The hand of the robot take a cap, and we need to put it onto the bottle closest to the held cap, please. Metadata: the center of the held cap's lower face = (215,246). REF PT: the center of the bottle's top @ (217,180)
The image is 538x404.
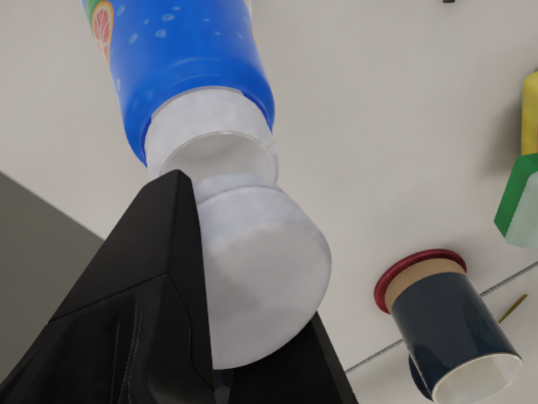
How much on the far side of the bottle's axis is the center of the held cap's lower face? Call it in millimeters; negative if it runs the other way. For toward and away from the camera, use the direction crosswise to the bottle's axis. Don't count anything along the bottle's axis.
2.5

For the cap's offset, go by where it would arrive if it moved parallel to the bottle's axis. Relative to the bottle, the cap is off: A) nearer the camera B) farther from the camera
B

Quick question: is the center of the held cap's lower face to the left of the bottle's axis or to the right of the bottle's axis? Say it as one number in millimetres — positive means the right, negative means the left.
-4.6

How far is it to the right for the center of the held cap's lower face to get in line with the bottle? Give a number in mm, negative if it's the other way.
4.6

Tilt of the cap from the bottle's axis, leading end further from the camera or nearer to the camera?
further

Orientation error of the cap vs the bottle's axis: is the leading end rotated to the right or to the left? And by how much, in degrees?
left, 16.1°

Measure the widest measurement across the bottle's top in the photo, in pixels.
126 px

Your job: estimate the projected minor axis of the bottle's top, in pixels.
95 px

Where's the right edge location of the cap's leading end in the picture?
(289,210)

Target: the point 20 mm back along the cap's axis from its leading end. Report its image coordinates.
(256,300)

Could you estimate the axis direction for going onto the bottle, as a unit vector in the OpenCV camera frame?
[-0.20, -0.63, 0.75]

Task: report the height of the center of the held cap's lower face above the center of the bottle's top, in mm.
19.9 mm

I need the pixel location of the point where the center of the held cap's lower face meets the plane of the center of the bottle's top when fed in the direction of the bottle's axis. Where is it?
(202,191)

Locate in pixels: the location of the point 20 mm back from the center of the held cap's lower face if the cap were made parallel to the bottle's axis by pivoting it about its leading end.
(232,315)
